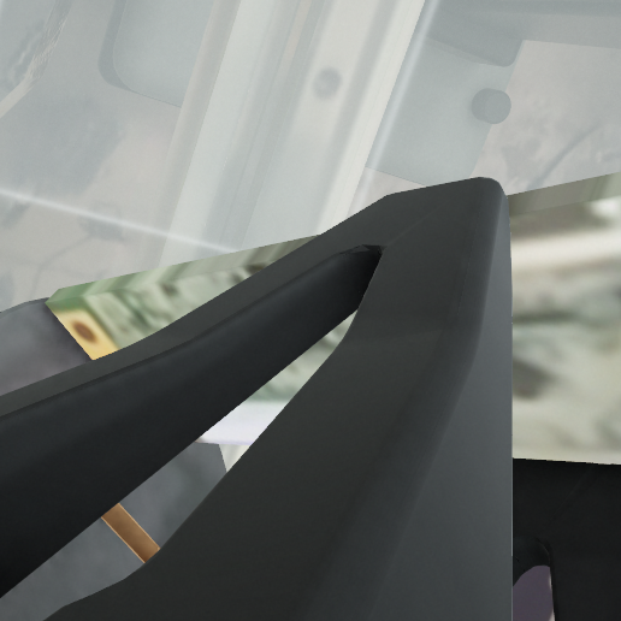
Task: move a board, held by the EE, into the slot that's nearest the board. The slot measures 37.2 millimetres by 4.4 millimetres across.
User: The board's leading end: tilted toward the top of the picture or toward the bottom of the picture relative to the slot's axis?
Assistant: Up
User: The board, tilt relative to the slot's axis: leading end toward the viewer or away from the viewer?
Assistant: Away
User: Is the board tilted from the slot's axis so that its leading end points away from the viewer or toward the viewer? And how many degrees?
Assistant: 16° away
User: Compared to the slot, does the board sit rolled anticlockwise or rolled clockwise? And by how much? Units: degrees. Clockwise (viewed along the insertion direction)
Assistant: 0°
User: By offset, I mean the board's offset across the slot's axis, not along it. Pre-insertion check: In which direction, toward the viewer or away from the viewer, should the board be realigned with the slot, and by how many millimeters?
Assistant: Toward the viewer, 7.0 mm
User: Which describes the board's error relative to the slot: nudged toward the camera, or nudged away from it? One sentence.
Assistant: It's nudged away from the camera.
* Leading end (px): (110, 367)
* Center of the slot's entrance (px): (109, 509)
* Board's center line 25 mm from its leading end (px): (196, 363)
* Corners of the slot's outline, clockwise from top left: (49, 429), (172, 562), (164, 583), (37, 448)
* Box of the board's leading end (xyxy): [42, 289, 170, 440]
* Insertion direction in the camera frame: [-0.84, 0.32, 0.44]
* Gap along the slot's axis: 2.6 mm
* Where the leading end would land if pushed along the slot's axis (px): (100, 371)
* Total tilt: 20°
